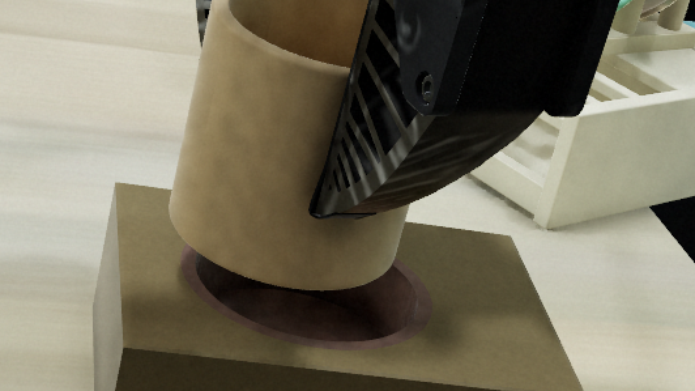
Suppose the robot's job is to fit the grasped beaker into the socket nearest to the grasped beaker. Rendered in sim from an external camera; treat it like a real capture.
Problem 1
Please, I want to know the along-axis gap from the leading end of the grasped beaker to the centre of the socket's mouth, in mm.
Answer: 17.0 mm

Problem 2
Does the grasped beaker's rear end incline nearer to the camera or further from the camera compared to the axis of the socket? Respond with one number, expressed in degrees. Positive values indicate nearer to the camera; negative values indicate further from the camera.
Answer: 1

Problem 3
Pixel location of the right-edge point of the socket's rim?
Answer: [418, 306]

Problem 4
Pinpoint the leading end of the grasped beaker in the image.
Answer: [282, 229]

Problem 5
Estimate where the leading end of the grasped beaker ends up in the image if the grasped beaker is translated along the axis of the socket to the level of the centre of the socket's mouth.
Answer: [269, 288]

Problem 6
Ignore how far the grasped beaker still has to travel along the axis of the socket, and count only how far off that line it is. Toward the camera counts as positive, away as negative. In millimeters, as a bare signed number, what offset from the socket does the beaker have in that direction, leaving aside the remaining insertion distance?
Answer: 9.0

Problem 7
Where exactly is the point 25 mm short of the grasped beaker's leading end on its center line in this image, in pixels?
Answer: [304, 141]
